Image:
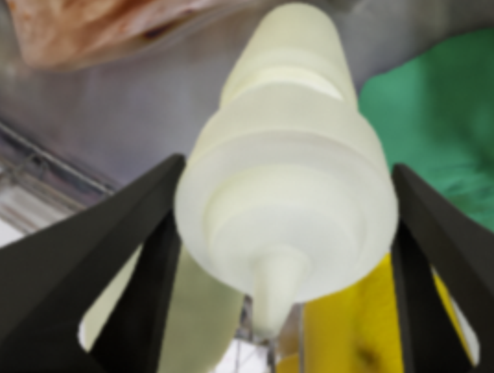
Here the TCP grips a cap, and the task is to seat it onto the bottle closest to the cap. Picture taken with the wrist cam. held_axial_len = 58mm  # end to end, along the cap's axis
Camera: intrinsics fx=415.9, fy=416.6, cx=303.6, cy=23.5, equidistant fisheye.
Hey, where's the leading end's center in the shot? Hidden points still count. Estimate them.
(288, 175)
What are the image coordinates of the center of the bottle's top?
(284, 145)
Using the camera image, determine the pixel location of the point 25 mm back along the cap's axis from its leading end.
(284, 232)
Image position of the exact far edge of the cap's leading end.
(281, 246)
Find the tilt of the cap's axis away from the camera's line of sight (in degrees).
33 degrees
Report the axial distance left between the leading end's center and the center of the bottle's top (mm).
31.7 mm
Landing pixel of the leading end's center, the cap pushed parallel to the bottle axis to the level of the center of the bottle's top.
(292, 127)
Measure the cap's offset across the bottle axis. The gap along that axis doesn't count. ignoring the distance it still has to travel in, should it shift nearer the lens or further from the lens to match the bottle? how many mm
further from the lens, 7.5 mm
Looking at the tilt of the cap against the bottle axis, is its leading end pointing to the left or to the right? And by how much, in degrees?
0 degrees
